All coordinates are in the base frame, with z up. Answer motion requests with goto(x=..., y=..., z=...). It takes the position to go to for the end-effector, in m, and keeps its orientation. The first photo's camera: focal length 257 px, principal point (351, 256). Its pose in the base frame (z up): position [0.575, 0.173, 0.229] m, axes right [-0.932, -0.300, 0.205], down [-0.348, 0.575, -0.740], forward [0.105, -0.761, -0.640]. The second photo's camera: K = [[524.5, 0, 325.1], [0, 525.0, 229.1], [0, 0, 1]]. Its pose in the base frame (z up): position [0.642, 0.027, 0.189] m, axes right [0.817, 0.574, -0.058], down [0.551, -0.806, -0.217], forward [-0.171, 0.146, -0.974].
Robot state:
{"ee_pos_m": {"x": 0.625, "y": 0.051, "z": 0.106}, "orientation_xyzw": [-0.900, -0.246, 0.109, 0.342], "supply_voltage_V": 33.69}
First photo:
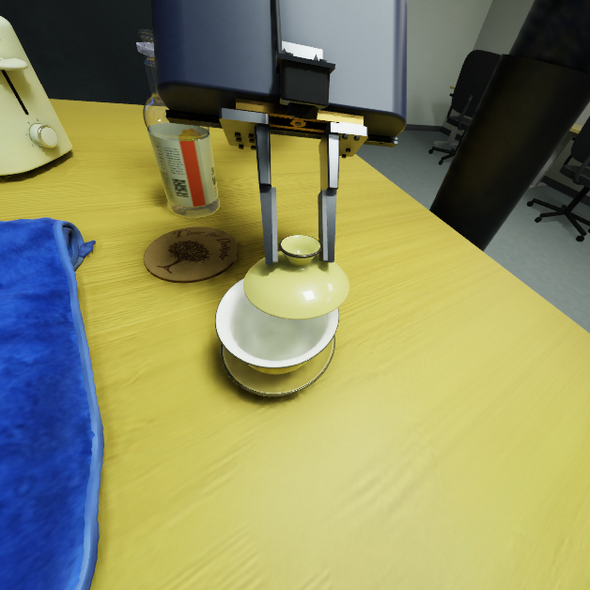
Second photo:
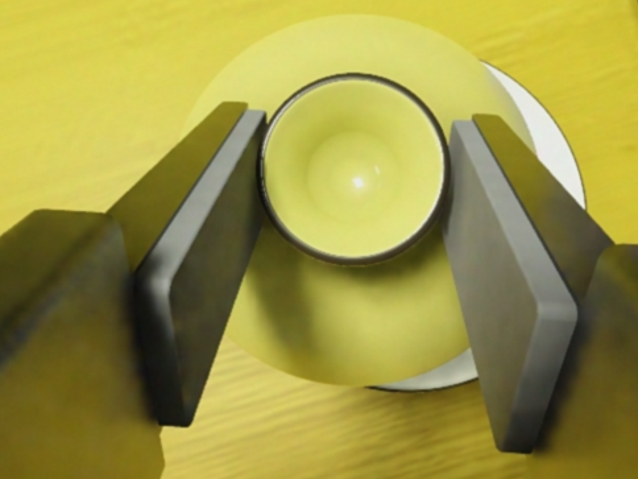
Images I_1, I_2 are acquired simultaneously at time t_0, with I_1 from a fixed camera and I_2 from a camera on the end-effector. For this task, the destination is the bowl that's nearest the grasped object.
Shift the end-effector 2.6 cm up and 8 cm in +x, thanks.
goto(x=0.705, y=0.051, z=0.132)

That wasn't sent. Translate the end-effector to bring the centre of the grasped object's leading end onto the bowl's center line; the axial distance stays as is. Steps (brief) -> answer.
Now at {"x": 0.625, "y": 0.051, "z": 0.106}
Move by {"x": 0.007, "y": 0.011, "z": 0.000}
x: 0.625 + 0.007 = 0.632
y: 0.051 + 0.011 = 0.062
z: 0.106 + 0.000 = 0.106
Answer: goto(x=0.632, y=0.062, z=0.106)
